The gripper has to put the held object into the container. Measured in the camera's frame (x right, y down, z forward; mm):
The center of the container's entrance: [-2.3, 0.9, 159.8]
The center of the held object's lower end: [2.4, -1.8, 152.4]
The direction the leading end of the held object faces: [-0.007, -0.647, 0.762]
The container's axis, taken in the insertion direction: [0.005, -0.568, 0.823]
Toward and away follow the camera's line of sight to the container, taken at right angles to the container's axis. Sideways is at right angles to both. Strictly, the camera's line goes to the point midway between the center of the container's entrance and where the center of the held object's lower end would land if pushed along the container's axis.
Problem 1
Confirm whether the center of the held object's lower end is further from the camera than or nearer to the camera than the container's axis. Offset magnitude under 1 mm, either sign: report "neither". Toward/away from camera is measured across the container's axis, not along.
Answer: nearer
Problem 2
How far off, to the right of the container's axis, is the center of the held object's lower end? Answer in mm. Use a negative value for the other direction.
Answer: +4.7
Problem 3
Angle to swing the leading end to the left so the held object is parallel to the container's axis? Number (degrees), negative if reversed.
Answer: -1
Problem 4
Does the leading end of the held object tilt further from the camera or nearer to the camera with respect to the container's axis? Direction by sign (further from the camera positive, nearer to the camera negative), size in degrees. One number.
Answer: -6
